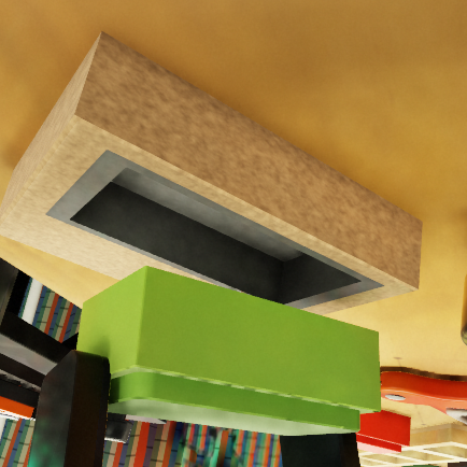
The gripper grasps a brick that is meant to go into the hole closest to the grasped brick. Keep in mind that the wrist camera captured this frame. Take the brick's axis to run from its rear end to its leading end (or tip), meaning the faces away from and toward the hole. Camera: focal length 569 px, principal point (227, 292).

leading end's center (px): (235, 317)
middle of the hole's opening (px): (217, 250)
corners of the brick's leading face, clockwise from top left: (83, 301), (144, 263), (378, 331), (294, 352)
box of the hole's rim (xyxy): [69, 166, 362, 306]
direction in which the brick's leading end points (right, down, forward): [0.06, -0.94, 0.33]
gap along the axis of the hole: 16.1 mm
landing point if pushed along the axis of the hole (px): (246, 256)
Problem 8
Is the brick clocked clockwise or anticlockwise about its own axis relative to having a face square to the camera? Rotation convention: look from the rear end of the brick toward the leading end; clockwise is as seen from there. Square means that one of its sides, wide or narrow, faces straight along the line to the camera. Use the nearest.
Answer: clockwise
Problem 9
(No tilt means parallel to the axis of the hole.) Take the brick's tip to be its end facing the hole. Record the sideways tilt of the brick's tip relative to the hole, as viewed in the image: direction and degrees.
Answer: Left, 6°
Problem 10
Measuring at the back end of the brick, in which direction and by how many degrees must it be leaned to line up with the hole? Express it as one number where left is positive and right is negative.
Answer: +6°
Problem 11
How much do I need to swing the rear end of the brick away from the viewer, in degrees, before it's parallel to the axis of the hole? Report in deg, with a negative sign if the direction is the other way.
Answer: -1
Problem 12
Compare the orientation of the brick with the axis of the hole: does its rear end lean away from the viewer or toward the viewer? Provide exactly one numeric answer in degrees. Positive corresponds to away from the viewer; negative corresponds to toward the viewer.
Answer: 1
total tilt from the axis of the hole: 7°
